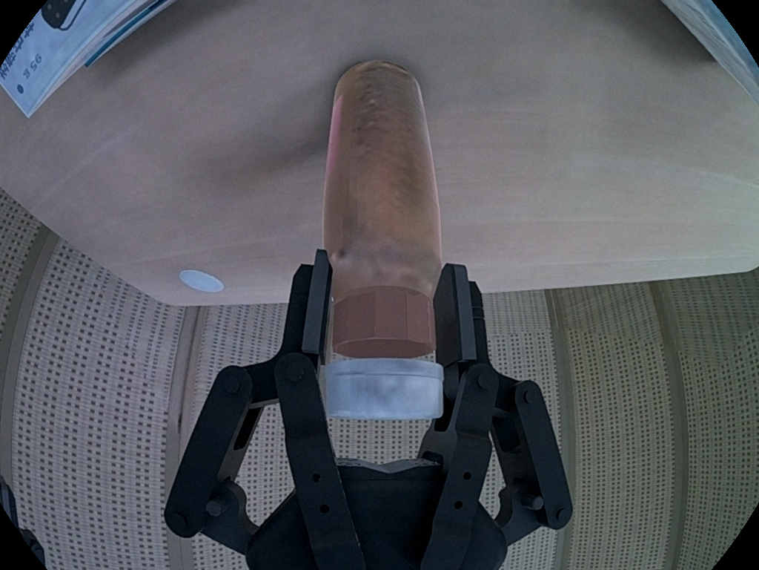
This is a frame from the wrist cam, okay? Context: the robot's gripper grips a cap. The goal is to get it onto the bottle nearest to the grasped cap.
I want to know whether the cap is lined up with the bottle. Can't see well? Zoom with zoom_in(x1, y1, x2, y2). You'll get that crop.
zoom_in(290, 240, 510, 460)
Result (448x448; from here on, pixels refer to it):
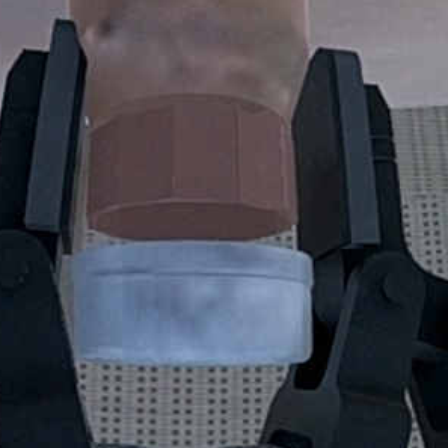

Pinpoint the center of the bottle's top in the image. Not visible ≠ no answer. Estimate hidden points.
(190, 227)

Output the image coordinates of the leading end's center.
(191, 263)

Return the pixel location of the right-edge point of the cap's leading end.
(309, 262)

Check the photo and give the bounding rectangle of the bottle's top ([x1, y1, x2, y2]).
[84, 200, 296, 246]

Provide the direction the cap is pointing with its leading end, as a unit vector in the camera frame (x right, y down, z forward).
[0.01, -0.90, 0.43]

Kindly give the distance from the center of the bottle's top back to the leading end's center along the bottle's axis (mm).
5.2 mm

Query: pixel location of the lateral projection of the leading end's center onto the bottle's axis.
(190, 258)

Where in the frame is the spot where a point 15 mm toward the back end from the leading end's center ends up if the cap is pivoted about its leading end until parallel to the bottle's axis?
(190, 350)

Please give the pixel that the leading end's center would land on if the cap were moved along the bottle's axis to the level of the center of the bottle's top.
(192, 234)

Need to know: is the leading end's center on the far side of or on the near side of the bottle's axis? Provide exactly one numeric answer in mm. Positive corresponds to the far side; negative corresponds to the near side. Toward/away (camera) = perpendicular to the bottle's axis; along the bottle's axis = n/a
5.7

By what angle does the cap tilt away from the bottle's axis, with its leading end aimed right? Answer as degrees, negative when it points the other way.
0

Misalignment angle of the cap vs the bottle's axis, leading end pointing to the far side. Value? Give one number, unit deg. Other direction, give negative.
0

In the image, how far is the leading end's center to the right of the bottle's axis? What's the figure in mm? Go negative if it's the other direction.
0.3
